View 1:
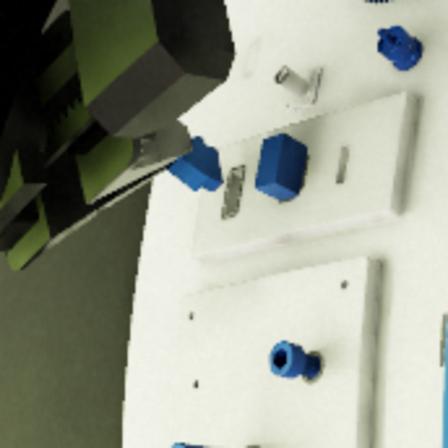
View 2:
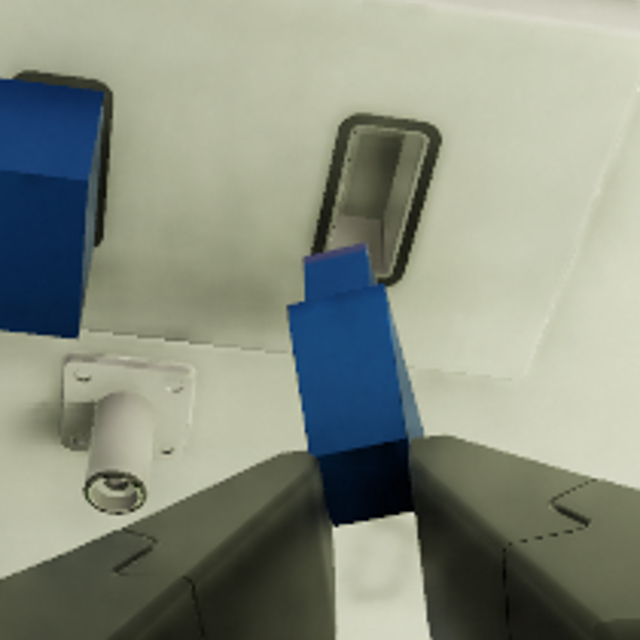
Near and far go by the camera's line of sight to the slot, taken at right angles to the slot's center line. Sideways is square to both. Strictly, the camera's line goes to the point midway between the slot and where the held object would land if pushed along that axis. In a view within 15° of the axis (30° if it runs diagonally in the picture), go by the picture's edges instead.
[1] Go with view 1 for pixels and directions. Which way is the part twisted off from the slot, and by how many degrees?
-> Counterclockwise, 24°

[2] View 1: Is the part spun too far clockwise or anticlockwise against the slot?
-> anticlockwise

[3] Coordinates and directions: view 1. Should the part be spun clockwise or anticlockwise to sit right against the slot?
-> clockwise

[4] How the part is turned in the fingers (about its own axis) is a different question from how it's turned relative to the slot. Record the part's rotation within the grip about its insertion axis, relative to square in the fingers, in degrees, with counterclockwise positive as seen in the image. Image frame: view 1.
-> +7°

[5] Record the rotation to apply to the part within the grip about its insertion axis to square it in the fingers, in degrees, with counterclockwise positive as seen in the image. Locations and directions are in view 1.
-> -7°

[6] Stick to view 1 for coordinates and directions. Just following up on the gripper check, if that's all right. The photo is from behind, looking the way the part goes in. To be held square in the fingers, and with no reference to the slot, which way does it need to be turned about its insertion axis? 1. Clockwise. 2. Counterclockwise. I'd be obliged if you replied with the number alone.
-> 1

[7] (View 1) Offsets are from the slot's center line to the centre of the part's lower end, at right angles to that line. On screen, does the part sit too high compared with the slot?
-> Yes

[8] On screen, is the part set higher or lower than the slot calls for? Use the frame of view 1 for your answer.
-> higher

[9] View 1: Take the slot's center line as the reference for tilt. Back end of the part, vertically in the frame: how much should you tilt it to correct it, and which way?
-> 4°, up
